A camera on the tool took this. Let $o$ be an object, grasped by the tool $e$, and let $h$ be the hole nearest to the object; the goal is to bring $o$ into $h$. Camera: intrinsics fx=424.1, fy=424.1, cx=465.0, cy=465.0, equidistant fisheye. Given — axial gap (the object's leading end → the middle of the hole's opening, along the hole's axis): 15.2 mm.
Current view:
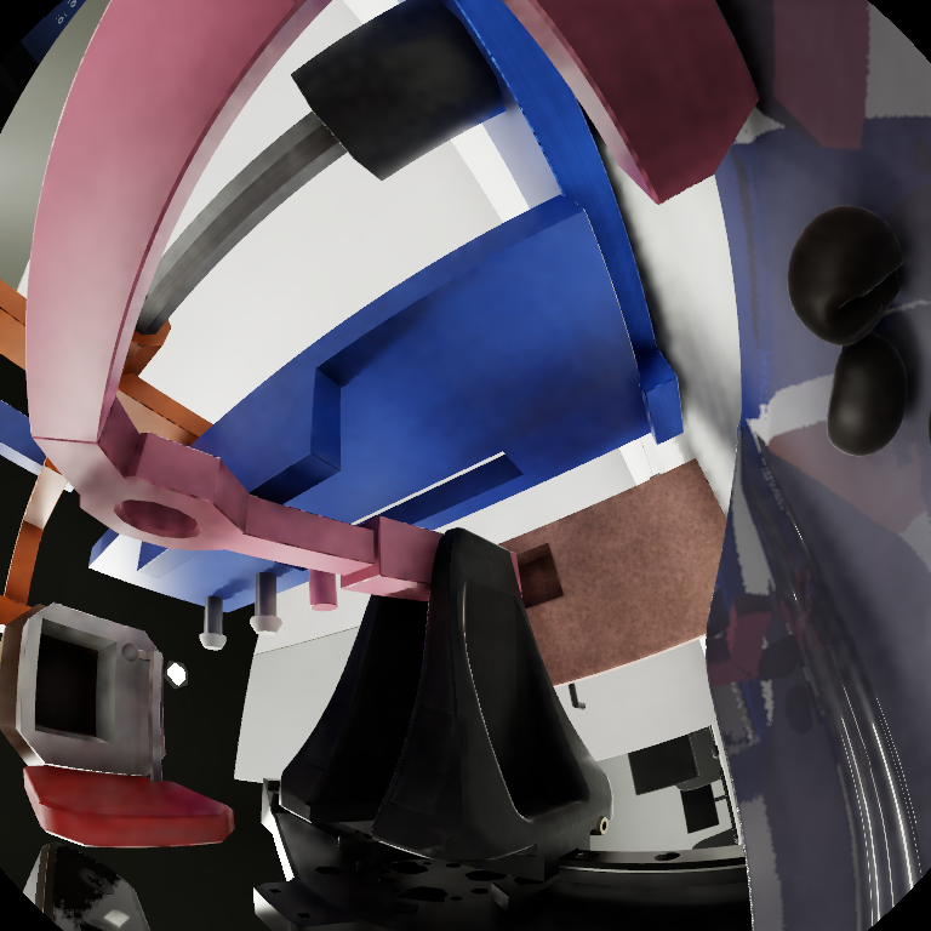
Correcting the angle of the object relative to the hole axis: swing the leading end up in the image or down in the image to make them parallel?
Down

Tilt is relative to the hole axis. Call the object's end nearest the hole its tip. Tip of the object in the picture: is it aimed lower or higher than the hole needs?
higher

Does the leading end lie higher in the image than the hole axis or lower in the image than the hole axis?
Lower

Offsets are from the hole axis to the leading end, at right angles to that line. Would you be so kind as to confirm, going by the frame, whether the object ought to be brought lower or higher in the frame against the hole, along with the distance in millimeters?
Higher, 4 mm

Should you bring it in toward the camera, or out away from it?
In toward the camera

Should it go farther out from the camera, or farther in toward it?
Farther in toward the camera, 2 mm.

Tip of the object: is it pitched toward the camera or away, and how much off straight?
Toward, 10°

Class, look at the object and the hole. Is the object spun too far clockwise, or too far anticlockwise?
clockwise

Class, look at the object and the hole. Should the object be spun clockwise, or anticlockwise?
anticlockwise

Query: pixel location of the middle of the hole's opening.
[526, 579]

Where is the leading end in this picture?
[499, 580]

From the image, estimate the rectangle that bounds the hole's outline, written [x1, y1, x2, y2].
[492, 542, 564, 615]

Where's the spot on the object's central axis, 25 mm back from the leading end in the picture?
[442, 570]

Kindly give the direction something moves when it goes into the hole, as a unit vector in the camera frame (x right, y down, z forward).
[0.48, 0.42, 0.77]

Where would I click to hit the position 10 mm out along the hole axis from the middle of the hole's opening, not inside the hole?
[515, 573]

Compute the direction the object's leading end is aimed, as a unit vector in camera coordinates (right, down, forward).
[0.67, 0.30, 0.68]

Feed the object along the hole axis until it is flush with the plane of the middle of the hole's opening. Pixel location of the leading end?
[517, 588]
